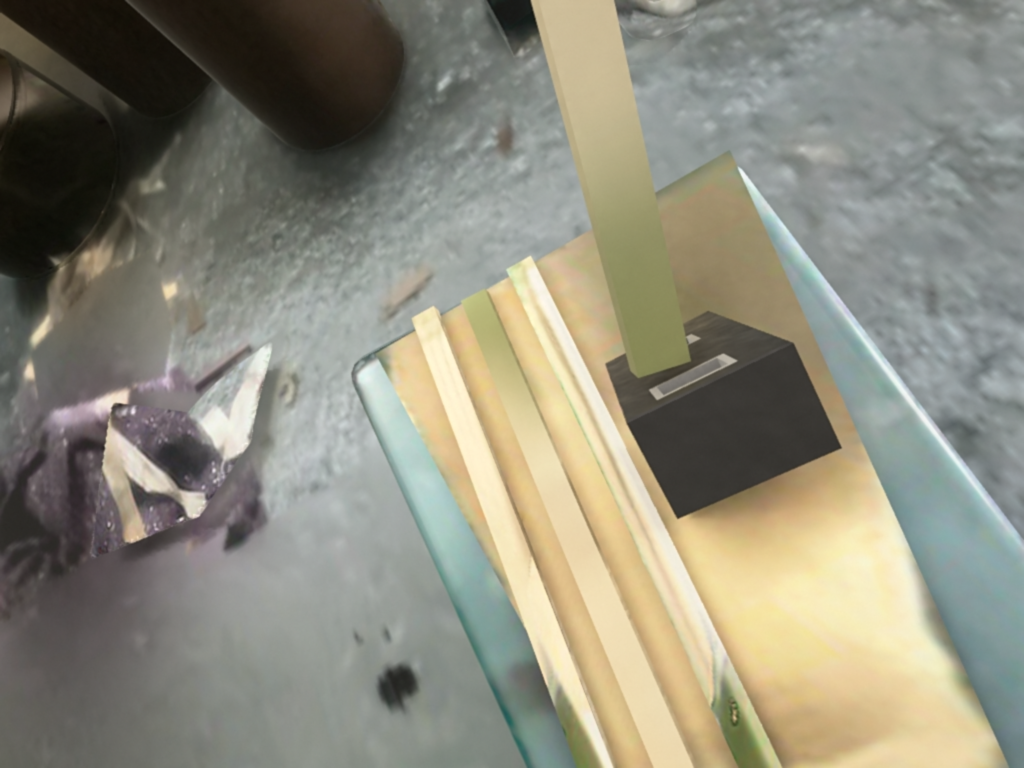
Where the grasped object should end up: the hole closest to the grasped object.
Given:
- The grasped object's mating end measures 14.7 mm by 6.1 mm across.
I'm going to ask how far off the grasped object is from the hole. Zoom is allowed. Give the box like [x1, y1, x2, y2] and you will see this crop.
[500, 170, 770, 440]
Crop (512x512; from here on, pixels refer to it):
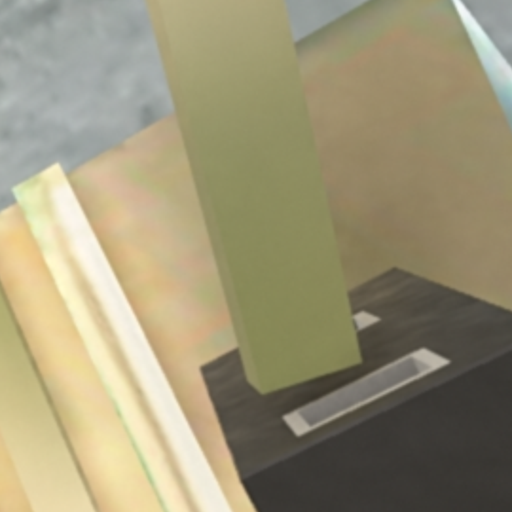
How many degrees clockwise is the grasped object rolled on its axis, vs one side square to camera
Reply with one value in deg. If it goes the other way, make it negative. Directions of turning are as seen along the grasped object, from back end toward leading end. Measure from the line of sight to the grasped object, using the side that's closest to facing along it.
-15
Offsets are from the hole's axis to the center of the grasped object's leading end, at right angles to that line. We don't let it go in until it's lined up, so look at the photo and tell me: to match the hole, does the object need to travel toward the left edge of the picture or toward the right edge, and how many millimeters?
Toward the right edge, 5.9 mm
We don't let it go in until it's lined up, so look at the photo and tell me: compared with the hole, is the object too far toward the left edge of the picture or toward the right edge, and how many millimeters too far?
Toward the left edge, 5.9 mm
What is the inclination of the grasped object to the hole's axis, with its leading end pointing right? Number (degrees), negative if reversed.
-12
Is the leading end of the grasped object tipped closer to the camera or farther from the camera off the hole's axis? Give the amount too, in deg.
12 degrees farther
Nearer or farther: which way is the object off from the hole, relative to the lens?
Farther
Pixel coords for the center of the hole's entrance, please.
[361, 391]
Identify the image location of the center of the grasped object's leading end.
[304, 374]
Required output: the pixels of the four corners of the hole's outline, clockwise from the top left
[297, 412], [413, 355], [432, 367], [308, 428]
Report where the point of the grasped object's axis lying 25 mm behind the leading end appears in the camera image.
[264, 209]
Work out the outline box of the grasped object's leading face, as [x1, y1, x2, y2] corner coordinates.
[248, 349, 362, 400]
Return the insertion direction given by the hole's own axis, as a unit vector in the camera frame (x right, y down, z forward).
[0.49, 0.86, 0.16]
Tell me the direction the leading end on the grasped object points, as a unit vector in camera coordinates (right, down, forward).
[0.32, 0.85, 0.41]
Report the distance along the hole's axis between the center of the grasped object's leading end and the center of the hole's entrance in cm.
0.48 cm
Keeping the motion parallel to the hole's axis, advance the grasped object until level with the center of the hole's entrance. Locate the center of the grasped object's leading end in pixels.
[319, 403]
